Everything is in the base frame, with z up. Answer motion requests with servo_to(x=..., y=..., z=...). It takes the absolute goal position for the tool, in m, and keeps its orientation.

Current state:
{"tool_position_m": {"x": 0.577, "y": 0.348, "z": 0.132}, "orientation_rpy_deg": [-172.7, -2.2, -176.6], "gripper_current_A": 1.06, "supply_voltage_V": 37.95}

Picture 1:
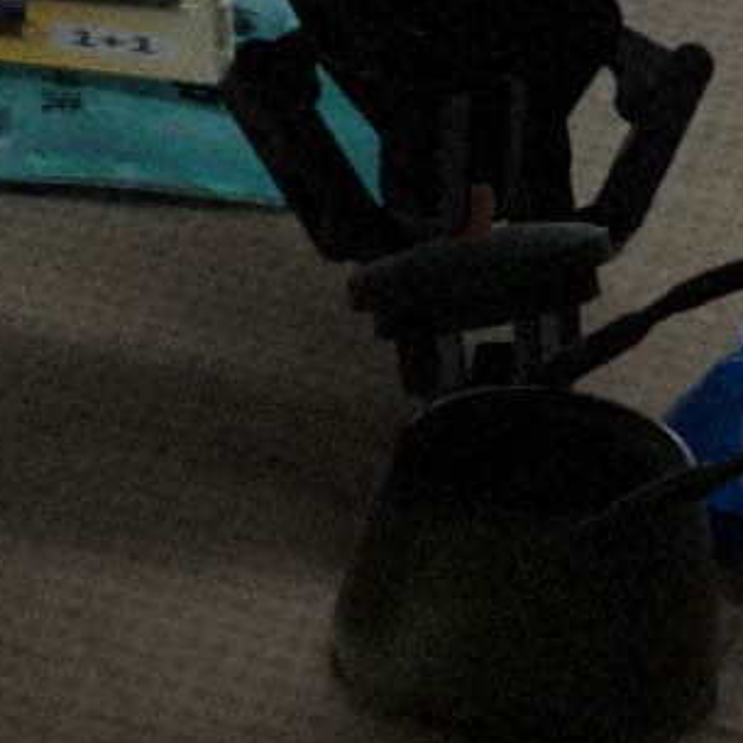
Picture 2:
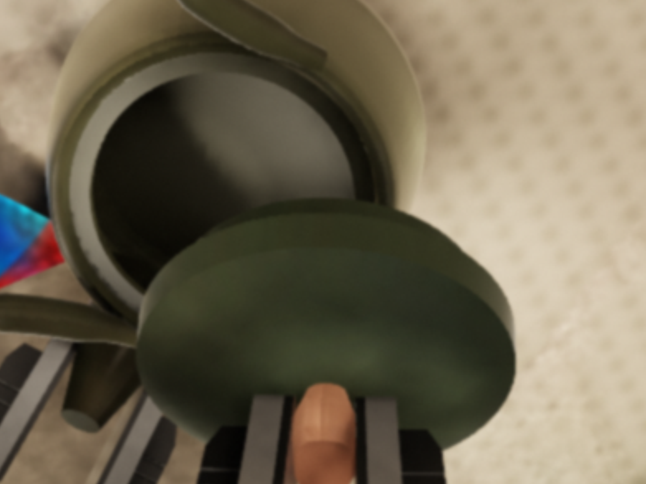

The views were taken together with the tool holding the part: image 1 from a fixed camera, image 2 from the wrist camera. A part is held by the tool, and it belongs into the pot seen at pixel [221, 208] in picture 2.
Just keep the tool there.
servo_to(x=0.577, y=0.348, z=0.132)
